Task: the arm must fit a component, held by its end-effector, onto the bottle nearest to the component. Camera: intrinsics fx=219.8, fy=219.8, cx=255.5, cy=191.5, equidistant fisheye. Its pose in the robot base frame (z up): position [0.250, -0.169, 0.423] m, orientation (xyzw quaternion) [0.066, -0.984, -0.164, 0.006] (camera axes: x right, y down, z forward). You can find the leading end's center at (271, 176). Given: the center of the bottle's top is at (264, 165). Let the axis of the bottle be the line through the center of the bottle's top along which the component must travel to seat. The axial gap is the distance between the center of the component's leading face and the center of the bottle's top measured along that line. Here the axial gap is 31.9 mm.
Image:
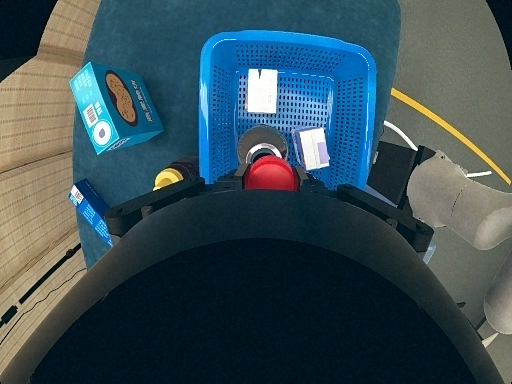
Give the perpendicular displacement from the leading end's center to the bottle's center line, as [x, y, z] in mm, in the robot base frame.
[3.8, -1.1, 0.0]
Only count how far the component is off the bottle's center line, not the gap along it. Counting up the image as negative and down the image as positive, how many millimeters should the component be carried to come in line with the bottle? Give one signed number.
-2 mm
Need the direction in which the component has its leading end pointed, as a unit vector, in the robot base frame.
[-0.05, -0.03, -1.00]
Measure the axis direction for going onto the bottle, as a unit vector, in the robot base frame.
[0.00, 0.00, -1.00]
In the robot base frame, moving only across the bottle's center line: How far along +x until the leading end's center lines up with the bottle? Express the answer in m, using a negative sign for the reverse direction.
+0.004
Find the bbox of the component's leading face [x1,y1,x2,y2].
[249, 155, 292, 197]
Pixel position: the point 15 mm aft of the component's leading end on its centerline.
(271, 183)
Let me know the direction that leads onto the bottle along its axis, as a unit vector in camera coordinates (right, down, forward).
[0.01, -0.32, 0.95]
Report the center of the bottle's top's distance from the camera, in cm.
18.4 cm
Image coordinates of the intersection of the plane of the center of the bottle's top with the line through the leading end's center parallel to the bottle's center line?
(269, 167)
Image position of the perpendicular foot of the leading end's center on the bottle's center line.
(265, 174)
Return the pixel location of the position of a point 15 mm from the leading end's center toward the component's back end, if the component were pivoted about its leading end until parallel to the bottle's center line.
(272, 183)
